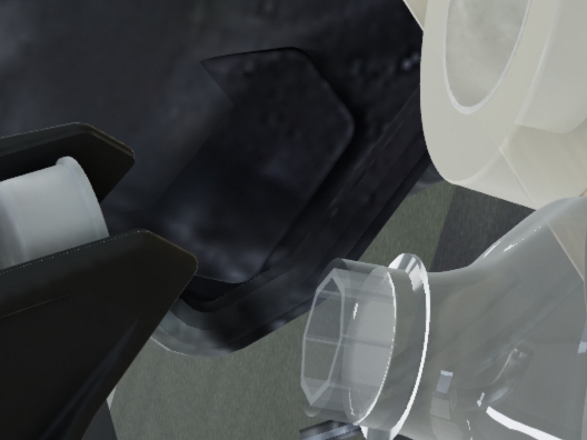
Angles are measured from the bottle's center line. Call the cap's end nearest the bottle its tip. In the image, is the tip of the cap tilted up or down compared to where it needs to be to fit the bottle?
up
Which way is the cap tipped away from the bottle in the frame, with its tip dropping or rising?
rising
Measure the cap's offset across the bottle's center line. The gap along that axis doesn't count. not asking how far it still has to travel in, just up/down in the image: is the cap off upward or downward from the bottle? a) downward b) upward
b
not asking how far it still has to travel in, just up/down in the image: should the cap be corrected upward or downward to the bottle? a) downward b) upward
a
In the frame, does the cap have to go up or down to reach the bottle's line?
It has to go down in the frame.
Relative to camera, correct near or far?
Far
